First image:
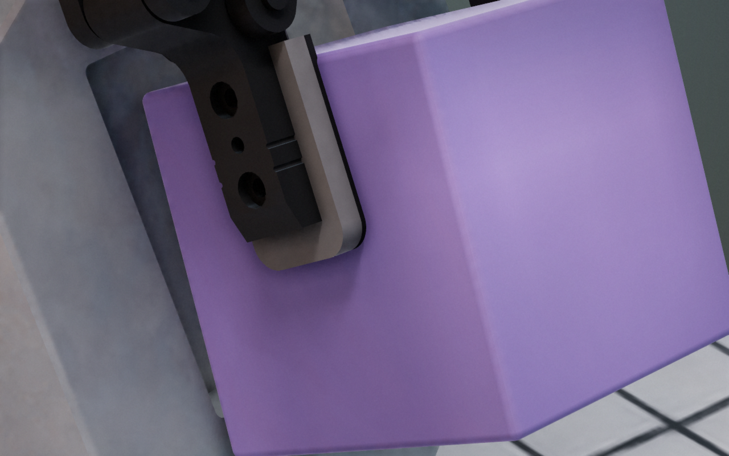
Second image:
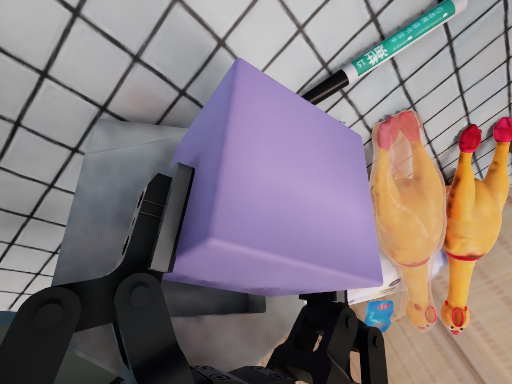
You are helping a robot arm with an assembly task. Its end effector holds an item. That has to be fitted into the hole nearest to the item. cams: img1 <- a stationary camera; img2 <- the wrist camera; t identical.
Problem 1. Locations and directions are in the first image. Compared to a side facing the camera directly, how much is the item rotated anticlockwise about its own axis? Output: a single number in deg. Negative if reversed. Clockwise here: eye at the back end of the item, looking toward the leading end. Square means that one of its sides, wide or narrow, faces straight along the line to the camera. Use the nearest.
+8

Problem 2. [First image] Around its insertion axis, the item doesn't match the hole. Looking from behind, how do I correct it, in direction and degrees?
Counter-clockwise by 8°

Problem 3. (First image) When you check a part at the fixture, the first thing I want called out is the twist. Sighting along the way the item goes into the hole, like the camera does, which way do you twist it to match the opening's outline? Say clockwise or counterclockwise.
counterclockwise

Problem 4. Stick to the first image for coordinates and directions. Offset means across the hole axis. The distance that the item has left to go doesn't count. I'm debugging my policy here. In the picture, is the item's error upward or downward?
Downward

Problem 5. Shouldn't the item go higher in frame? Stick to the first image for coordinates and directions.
Yes

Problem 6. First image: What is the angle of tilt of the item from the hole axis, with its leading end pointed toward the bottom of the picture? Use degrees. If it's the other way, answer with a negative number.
-1

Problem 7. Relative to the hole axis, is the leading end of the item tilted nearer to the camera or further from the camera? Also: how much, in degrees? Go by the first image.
0°
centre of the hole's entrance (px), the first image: (274, 178)
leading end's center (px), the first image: (311, 234)
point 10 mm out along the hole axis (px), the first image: (310, 171)
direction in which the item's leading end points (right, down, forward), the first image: [-0.72, 0.11, 0.68]
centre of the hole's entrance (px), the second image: (210, 245)
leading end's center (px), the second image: (222, 222)
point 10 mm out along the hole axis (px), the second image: (218, 241)
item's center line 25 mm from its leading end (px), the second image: (246, 208)
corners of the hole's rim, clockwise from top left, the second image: (151, 172), (260, 197), (266, 312), (131, 320)
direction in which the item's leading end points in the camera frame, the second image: [-0.56, 0.36, 0.75]
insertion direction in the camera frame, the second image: [-0.56, 0.34, 0.75]
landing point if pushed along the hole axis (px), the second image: (216, 225)
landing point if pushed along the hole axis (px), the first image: (284, 238)
